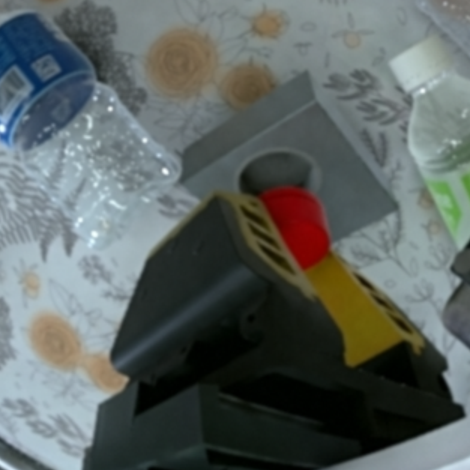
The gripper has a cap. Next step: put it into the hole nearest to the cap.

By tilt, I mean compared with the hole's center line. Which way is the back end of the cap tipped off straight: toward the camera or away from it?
The back end is tipped toward the camera.

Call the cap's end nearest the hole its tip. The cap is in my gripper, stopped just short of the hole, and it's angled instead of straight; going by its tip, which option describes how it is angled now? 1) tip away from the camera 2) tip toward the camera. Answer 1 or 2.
1

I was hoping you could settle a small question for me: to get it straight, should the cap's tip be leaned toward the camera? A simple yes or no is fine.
Yes
